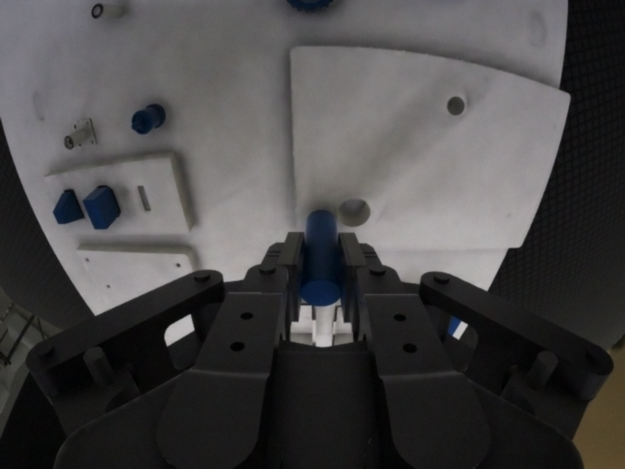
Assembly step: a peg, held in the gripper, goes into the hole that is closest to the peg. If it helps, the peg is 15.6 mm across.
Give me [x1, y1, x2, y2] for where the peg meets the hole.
[240, 150, 390, 300]
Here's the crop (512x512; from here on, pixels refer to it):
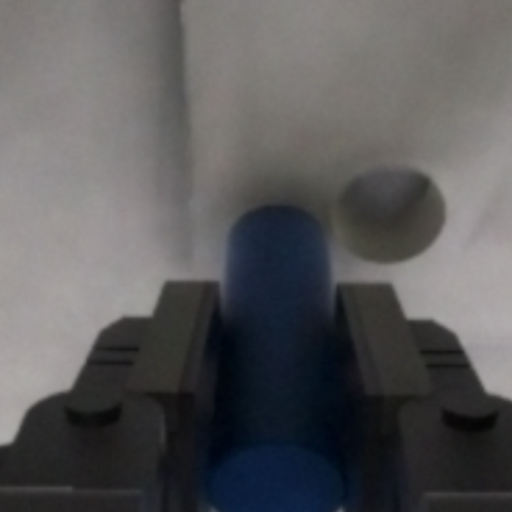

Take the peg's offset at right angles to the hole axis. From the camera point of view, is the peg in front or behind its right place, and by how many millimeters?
Behind, 1.0 mm

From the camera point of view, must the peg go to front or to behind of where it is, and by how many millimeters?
To front, 1.0 mm

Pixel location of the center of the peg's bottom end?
[277, 248]

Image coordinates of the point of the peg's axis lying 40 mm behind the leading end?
[277, 435]

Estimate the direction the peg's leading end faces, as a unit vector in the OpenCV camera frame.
[0.03, -0.58, 0.82]

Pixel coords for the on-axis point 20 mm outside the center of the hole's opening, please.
[404, 295]

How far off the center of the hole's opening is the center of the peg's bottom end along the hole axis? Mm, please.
4.1 mm

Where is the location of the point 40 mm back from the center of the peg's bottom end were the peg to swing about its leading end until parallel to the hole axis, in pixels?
[280, 440]

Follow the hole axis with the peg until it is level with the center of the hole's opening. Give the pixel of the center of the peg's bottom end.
[277, 233]
